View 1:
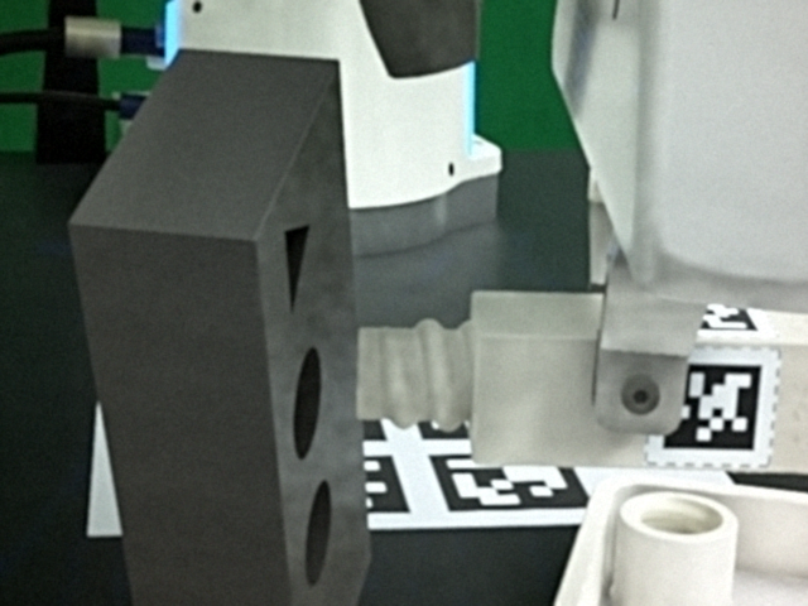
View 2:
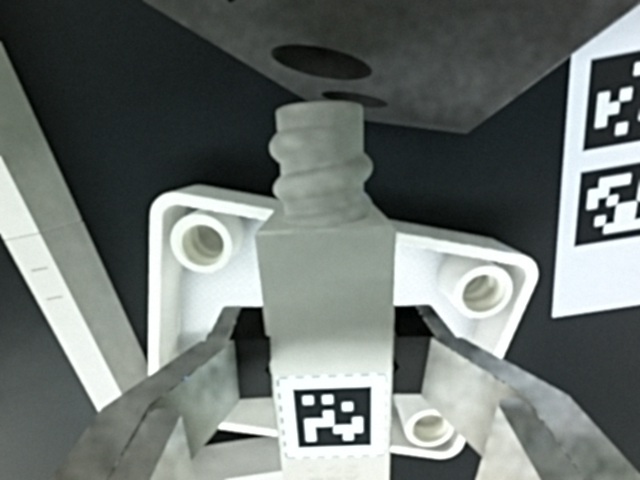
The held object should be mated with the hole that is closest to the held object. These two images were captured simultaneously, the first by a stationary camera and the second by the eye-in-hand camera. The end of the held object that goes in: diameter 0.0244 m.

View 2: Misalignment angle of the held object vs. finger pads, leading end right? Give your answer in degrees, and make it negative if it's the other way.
-1
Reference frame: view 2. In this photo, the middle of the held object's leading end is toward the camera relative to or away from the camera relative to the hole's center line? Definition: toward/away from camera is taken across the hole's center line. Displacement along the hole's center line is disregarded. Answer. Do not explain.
Toward
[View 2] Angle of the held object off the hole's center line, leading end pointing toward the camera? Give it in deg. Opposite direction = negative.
-1
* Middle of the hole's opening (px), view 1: (307, 403)
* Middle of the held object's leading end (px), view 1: (357, 373)
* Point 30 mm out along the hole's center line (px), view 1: (441, 417)
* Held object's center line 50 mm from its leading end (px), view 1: (585, 378)
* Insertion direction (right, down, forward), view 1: [-0.98, -0.09, 0.18]
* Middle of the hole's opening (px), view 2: (321, 64)
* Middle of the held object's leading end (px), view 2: (319, 108)
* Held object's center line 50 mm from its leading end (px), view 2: (328, 301)
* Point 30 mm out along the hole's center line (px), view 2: (304, 186)
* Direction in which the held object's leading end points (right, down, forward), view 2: [-0.05, -0.96, -0.29]
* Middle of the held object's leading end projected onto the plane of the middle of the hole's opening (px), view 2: (327, 55)
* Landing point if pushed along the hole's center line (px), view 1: (309, 368)
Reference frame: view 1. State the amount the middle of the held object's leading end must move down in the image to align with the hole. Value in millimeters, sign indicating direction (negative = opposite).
8
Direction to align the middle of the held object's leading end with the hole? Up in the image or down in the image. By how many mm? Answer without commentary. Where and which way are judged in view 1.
Down, 8 mm
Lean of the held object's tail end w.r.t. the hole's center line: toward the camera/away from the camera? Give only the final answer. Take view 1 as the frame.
Away
